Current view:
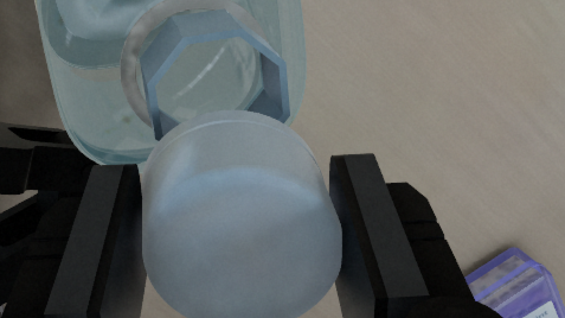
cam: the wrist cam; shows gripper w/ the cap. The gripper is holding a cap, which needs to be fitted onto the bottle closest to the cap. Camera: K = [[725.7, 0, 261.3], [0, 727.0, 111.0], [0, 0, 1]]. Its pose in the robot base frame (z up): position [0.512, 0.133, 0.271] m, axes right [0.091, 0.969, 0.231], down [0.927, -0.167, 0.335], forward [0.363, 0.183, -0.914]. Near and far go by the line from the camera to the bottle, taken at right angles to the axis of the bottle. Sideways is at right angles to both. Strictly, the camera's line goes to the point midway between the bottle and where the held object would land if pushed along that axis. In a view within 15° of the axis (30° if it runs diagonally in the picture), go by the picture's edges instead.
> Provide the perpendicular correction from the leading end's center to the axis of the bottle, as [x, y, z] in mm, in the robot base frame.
[-13.6, 1.0, 0.0]
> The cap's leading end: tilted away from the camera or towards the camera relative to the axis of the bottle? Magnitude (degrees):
2° towards
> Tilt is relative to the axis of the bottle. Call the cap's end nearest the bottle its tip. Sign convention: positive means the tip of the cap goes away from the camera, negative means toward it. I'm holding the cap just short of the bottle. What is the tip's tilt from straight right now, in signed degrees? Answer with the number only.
-2
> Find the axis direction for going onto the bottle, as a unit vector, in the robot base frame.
[0.00, 0.00, -1.00]
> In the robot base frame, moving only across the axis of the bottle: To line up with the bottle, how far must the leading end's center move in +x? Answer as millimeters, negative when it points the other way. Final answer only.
-13.6
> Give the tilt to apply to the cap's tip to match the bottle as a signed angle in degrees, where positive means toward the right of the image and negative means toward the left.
-12°
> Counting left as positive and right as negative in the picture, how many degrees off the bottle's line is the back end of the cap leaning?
12°
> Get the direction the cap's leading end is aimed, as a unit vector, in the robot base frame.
[-0.10, 0.19, -0.98]
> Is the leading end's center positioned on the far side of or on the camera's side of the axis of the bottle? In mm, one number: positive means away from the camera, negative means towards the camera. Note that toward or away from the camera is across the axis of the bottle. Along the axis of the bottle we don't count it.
12.6
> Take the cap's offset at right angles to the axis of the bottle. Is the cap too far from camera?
Yes
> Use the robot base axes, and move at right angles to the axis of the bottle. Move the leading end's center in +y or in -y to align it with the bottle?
+y
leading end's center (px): (232, 189)
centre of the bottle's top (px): (220, 100)
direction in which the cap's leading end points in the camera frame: [-0.05, -0.45, 0.89]
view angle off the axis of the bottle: 22°
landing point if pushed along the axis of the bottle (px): (223, 168)
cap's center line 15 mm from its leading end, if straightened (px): (250, 229)
